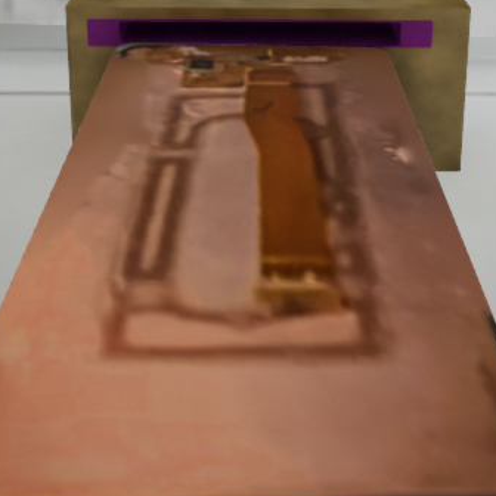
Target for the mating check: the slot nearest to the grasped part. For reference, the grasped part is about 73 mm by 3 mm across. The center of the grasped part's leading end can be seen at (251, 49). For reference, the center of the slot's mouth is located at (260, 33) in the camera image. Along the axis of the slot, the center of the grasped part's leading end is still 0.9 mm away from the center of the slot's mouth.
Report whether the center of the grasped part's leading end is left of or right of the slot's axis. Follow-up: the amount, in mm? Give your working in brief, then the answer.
Leading end at (251, 49), slot at (260, 33)
Gap along the axis ≈ 0.9 mm
Pushed straight in, it lands at (251, 48)
Its miss has a component of 8.0 px left
Scale that way ≈ 3.67 px/mm
Offset = 8.0 / 3.67 = 2.2 mm
=> 2.2 mm left

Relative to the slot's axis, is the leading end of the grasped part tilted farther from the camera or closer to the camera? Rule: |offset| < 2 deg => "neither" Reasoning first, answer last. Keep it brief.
If it were straight, the grasped part would be seen about 21° from end-on
It's seen about 21° from end-on
Its rear end leans 21 - 21 = 0°
=> neither

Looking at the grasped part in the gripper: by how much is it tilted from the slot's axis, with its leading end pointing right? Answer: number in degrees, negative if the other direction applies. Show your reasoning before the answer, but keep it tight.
Leading end at (251, 49)
50 mm back along its center line: (250, 134)
If it were straight, that would be at (248, 132)
The difference has a component of 1.7 px right
At about 4.64 px/mm, that's 1.7 / 4.64 = 0.4 mm
Its rear end leans asin(0.4 / 50) = 0° that way
=> 0

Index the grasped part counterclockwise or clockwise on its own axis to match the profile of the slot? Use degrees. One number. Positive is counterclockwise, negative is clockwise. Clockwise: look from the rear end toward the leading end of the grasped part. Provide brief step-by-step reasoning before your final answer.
Across its leading end, its midline runs from (125, 47) to (377, 52)
Matched to the slot, that would run from (125, 49) to (377, 49)
So it's rolled about 1° clockwise
=> 1

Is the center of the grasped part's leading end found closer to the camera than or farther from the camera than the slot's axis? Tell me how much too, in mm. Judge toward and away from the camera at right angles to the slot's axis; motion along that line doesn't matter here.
4.4 mm farther

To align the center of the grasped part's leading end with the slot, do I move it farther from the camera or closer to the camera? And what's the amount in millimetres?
4.4 mm closer
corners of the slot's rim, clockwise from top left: (118, 21), (401, 22), (400, 45), (119, 43)
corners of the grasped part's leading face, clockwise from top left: (124, 42), (378, 46), (377, 57), (125, 52)
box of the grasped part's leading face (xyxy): [124, 42, 378, 57]
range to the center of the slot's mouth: 23.5 cm
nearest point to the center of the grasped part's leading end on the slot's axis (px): (260, 34)
